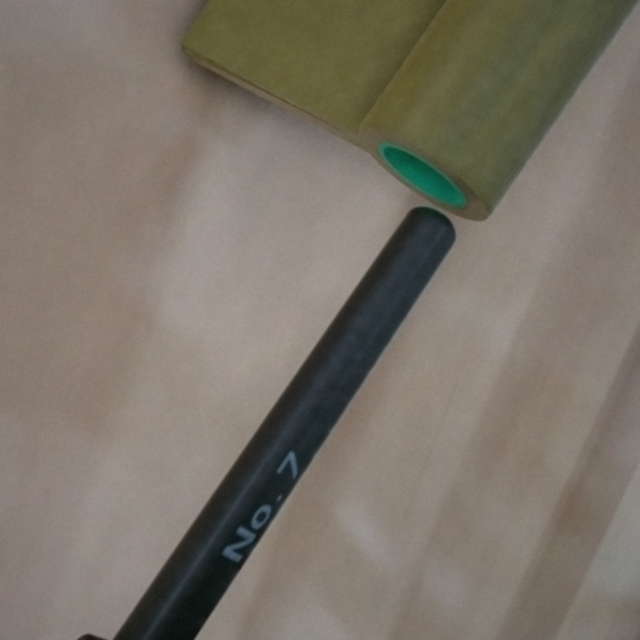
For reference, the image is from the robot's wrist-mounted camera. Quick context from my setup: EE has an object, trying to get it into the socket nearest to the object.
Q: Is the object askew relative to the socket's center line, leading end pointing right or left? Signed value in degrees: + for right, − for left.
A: -1

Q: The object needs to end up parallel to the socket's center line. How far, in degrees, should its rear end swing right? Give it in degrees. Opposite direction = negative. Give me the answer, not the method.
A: -1

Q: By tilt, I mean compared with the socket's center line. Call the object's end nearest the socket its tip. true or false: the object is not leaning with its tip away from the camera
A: false

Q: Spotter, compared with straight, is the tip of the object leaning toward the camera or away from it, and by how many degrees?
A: Away from the camera, 8°

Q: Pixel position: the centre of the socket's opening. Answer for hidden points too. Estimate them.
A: (421, 175)

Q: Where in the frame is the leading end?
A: (439, 214)

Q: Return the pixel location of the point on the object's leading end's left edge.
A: (417, 199)

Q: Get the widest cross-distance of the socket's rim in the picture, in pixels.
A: 93

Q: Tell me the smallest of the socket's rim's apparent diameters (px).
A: 24

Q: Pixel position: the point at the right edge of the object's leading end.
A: (462, 229)

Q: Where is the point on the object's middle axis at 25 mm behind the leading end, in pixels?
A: (329, 378)

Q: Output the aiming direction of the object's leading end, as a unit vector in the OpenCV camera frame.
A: [0.56, -0.82, 0.14]

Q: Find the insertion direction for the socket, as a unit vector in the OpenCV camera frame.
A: [0.57, -0.82, 0.00]

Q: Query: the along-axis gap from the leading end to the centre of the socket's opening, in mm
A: 3.2

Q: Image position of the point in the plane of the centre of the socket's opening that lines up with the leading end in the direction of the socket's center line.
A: (454, 194)

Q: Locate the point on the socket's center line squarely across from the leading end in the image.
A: (407, 196)
